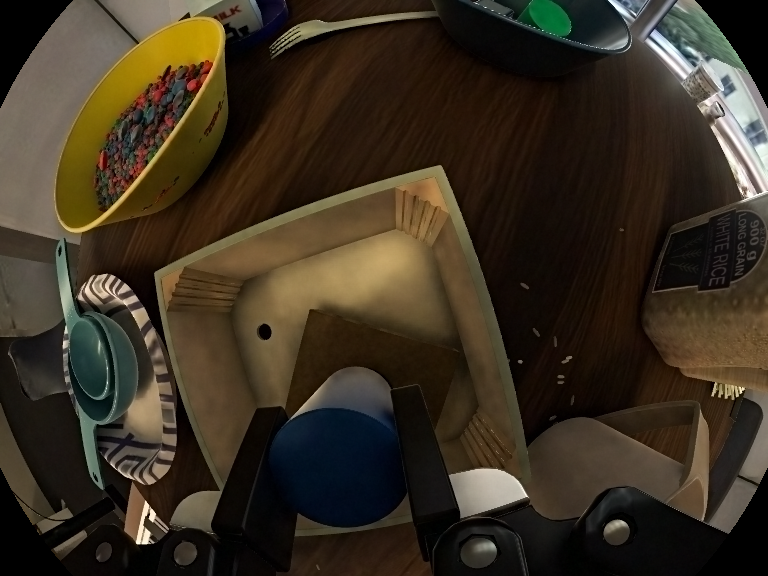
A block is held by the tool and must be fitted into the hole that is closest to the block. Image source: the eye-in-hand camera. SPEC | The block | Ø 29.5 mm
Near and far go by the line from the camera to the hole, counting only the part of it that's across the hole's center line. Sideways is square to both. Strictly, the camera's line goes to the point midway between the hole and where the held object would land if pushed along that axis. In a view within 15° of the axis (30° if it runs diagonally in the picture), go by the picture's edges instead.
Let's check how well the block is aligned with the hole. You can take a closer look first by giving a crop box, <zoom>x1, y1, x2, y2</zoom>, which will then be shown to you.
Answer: <zoom>230, 340, 450, 560</zoom>
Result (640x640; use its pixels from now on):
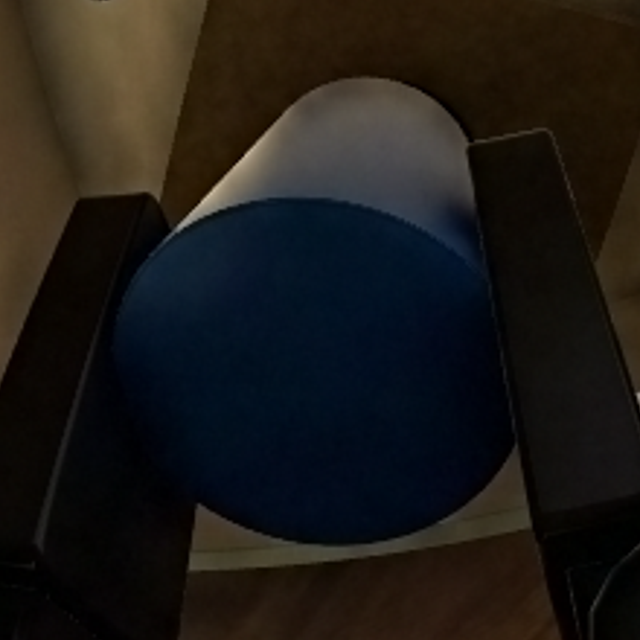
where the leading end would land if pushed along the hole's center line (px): (388, 136)
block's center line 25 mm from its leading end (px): (352, 240)
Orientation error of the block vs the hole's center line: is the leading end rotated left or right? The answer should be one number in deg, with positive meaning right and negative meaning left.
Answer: -3
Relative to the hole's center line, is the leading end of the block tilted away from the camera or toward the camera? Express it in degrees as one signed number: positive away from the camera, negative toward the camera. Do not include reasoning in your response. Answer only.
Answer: 4
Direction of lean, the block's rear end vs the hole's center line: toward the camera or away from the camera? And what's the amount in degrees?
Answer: 4° toward
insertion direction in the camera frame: [0.04, 0.08, 1.00]
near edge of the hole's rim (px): (418, 86)
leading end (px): (367, 182)
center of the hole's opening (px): (382, 171)
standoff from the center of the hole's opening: 0.0250 m
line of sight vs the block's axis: 15°
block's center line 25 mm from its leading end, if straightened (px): (337, 251)
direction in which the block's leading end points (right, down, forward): [-0.03, 0.13, 0.99]
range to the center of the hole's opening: 14.4 cm
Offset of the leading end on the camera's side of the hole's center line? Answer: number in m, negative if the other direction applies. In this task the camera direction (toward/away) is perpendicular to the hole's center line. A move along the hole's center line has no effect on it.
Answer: 0.0061
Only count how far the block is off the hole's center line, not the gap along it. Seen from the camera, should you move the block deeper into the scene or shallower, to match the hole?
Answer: Deeper
